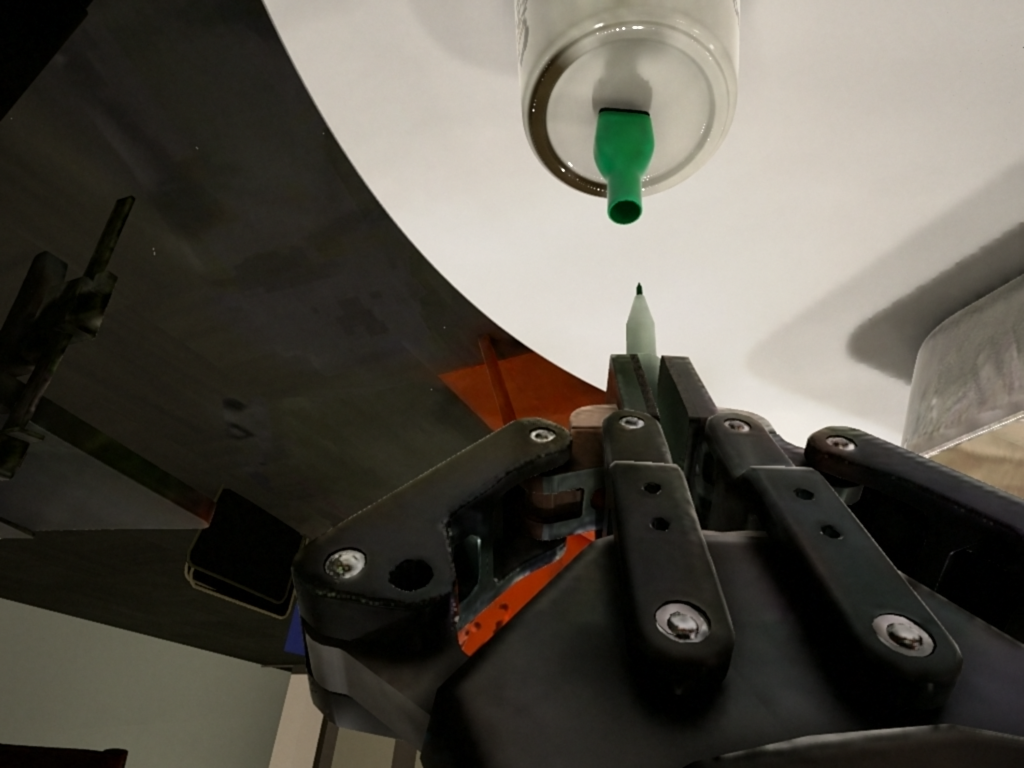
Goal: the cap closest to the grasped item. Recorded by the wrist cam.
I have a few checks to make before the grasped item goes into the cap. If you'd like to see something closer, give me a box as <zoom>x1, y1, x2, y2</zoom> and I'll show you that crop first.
<zoom>510, 140, 770, 400</zoom>
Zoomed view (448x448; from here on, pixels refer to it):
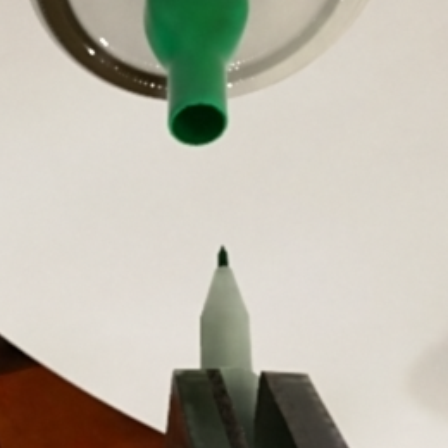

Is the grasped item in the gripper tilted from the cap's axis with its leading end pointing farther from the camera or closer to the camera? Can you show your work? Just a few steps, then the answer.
If it were straight, the grasped item would be seen about 48° from end-on
It's seen about 62° from end-on
Its rear end leans 62 - 48 = 14° farther from the camera, so its leading end points closer to the camera
Answer: Closer

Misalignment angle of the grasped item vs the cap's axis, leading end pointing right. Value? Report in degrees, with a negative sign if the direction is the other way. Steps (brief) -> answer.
Leading end at (222, 243)
20 mm back along its center line: (226, 351)
If it were straight, that would be at (225, 336)
The difference has a component of 0.2 px right
At about 6.25 px/mm, that's 0.2 / 6.25 = 0.0 mm
Its rear end leans asin(0.0 / 20) = 0° that way
Answer: 0

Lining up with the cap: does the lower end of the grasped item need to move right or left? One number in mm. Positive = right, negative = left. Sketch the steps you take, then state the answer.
Leading end at (222, 243), cap at (198, 124)
Gap along the axis ≈ 24.1 mm
Pushed straight in, it lands at (218, 145)
Its miss has a component of 20.2 px right
Scale that way ≈ 5.61 px/mm
Offset = 20.2 / 5.61 = 3.6 mm
Answer: -3.6

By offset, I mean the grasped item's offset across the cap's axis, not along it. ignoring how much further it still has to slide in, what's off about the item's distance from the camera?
it's too far

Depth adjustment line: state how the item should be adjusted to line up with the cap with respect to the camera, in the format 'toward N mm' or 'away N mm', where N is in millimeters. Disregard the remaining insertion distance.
toward 5.3 mm
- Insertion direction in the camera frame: [0.08, -0.84, 0.54]
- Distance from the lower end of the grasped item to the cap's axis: 6.4 mm
